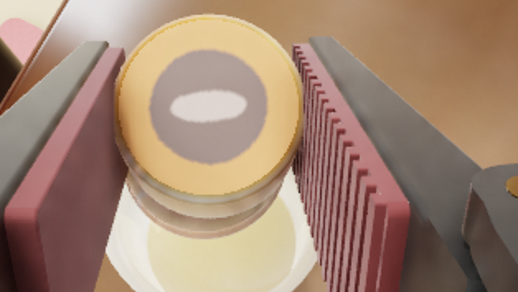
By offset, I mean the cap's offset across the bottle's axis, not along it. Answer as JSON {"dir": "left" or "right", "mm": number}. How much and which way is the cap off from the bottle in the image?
{"dir": "right", "mm": 2}
